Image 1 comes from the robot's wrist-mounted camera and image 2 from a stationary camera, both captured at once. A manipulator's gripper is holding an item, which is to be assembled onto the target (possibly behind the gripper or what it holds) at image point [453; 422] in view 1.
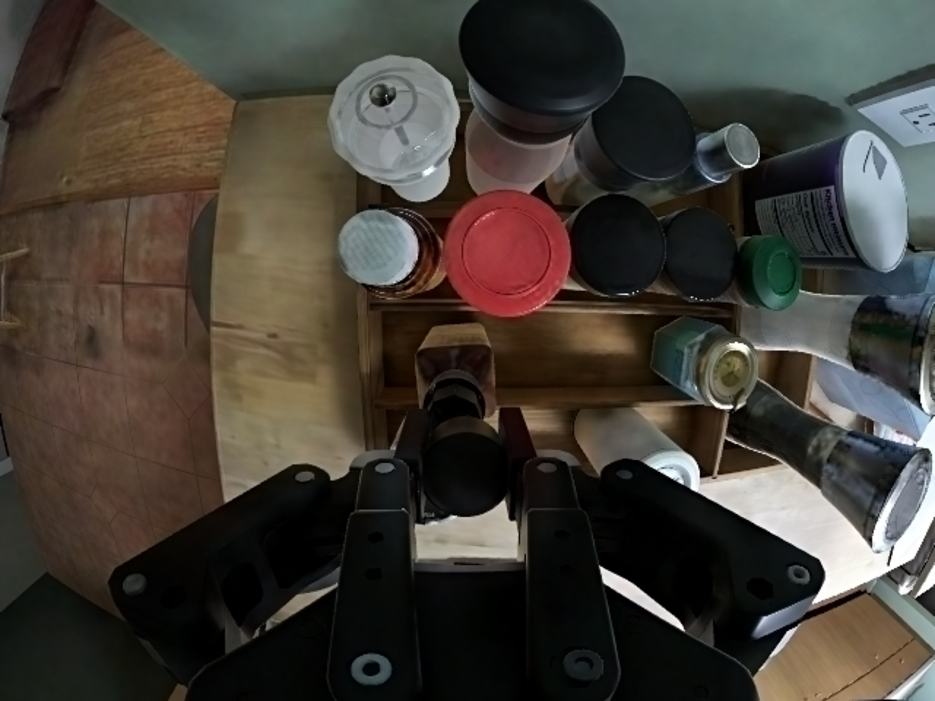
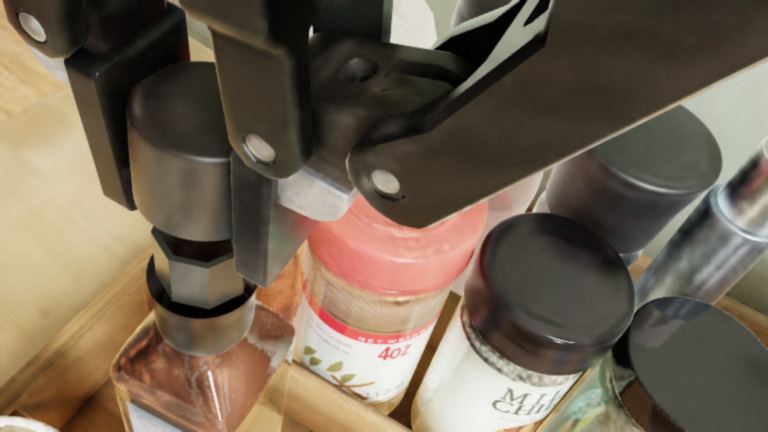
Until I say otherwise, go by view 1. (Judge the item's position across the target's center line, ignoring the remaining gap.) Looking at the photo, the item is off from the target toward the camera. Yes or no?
No
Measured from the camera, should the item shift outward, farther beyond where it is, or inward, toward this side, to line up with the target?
Inward
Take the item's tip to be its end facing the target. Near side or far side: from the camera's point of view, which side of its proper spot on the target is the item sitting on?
Far side
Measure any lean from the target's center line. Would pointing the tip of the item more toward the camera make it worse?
No
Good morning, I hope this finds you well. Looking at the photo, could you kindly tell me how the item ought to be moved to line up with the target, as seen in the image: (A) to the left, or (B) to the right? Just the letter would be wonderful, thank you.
A
